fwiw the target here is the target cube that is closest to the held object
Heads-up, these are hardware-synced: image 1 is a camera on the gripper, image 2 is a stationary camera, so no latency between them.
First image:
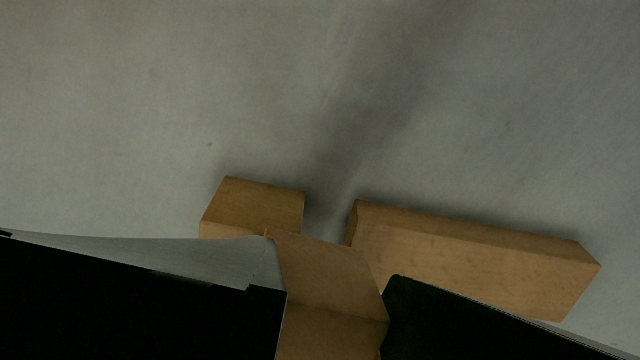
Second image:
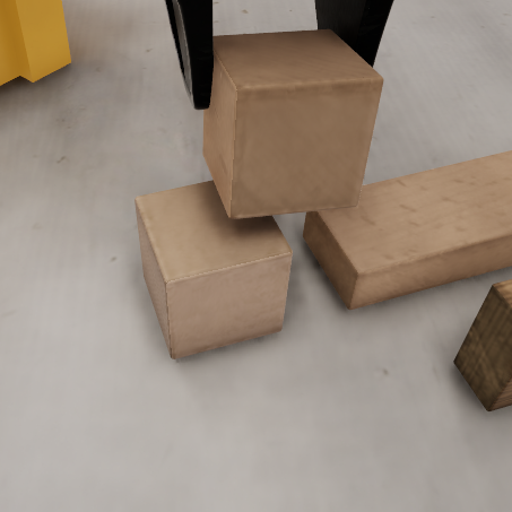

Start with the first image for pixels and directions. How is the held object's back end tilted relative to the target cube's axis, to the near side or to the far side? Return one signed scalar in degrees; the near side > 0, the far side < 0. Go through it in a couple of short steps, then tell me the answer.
If it were straight, the held object would be seen about 43° from end-on
It's seen about 36° from end-on
Its back end leans 43 - 36 = 7° to the near side, so its leading end points to the far side
=> +7
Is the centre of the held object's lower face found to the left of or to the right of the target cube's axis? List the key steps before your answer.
Leading end at (301, 280), target cube at (244, 268)
Gap along the axis ≈ 4.7 mm
Pushed straight on, it lands at (302, 269)
Its miss has a component of 57.4 px right
Scale that way ≈ 3.24 px/mm
Offset = 57.4 / 3.24 = 17.7 mm
=> Right
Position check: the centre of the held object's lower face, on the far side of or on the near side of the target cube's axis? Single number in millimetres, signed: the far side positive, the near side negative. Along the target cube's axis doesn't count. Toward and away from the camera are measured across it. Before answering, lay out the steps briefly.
The first image: leading end at (301, 280), target cube at (244, 268)
The second image: leading end at (275, 180), target cube at (209, 221)
Let g be the gap along the axis, d the offset away from the first image's camera, and s the offset to the right in the first image
s ≈ 17.7 mm
In the first image it looks -1.0 mm out along the axis: 0.68 g + 0.73 d - 0.08 s = -1.0
In the second image it looks 9.7 mm out along the axis: 0.72 g - 0.65 d + 0.22 s = 9.7
Solving: g = 4.7 mm, d = -3.8 mm
=> -3.8
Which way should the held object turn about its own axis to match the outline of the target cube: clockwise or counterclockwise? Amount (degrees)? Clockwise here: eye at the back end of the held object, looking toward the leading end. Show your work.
Across its leading end, its midline runs from (252, 269) to (347, 290)
Matched to the target cube, that would run from (251, 273) to (349, 286)
So it's rolled about 6° clockwise
=> Counterclockwise, 6°
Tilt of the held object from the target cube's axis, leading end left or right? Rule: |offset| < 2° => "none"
Left
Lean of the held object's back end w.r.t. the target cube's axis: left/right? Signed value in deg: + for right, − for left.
+4
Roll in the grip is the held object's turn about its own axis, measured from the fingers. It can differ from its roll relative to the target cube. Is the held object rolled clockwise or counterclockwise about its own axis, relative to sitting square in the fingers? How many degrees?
Clockwise, 1°
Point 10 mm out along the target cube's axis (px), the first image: (237, 292)
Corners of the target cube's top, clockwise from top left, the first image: (198, 220), (301, 239), (283, 310), (192, 295)
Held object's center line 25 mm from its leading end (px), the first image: (305, 344)
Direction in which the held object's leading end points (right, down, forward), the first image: [-0.09, -0.35, 0.93]
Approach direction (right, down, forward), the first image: [0.02, -0.46, 0.89]
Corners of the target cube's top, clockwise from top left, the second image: (132, 195), (248, 170), (295, 251), (164, 283)
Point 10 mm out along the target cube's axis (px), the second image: (209, 189)
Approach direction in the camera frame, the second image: [0.03, 0.67, 0.74]
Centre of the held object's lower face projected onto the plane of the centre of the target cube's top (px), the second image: (274, 195)
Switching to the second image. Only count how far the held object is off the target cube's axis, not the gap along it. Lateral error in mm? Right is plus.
14.9 mm
